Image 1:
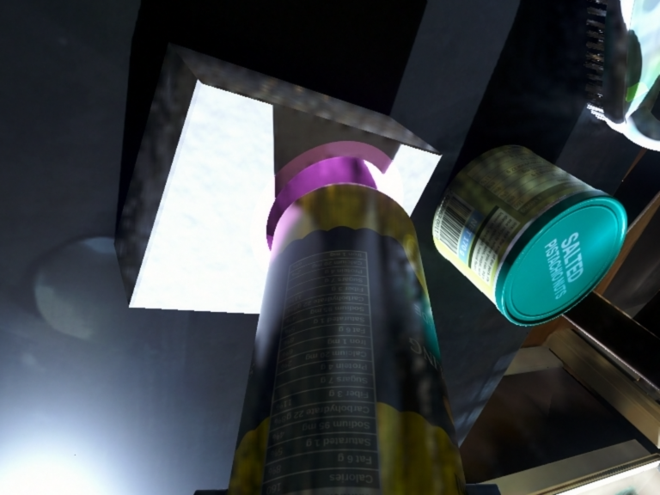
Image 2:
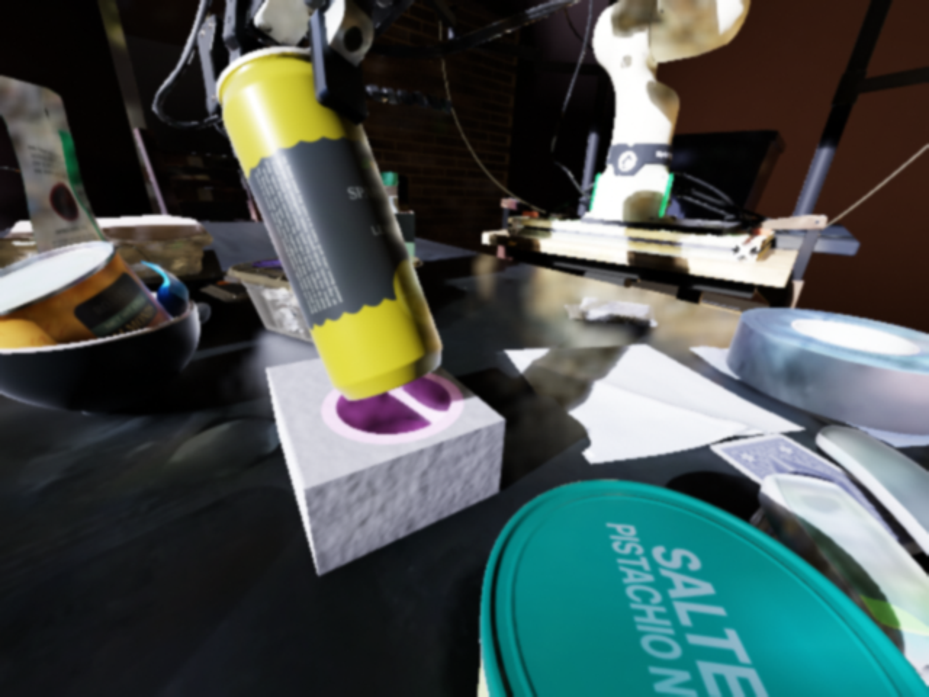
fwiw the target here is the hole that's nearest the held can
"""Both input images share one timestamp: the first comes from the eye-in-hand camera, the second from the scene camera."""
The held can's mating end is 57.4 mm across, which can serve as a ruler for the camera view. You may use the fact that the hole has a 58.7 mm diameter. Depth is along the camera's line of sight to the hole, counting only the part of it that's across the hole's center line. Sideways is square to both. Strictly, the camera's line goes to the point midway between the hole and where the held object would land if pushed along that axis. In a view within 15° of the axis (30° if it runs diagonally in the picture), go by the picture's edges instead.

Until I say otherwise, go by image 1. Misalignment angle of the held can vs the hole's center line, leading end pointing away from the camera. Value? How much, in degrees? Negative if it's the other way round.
15

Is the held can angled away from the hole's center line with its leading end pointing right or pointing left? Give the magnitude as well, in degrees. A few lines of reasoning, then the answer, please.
Leading end at (344, 234)
50 mm back along its center line: (345, 317)
If it were straight, that would be at (408, 309)
The difference has a component of 52.9 px left
At about 2.91 px/mm, that's 52.9 / 2.91 = 18.2 mm
Its tail end leans asin(18.2 / 50) = 21° that way, so its leading end points right
=> Right, 21°

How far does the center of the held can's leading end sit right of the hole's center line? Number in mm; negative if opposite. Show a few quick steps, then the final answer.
Leading end at (344, 234), hole at (330, 219)
Gap along the axis ≈ 12.1 mm
Pushed straight in, it lands at (332, 219)
Its miss has a component of 1.2 px right
Scale that way ≈ 2.32 px/mm
Offset = 1.2 / 2.32 = 0.5 mm
=> 0.5
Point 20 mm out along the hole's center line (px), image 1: (351, 244)
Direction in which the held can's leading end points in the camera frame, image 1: [0.02, -0.59, 0.81]
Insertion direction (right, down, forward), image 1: [-0.42, -0.54, 0.73]
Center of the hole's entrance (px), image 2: (394, 400)
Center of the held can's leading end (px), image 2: (394, 380)
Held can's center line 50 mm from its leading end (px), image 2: (358, 286)
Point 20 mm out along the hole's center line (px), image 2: (393, 366)
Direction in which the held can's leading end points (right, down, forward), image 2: [0.33, 0.93, 0.14]
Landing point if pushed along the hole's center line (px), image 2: (395, 400)

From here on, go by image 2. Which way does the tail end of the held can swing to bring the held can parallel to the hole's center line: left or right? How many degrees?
Right, 18°

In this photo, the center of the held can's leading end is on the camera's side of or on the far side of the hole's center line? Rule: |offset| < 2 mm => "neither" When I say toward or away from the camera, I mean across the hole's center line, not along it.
neither
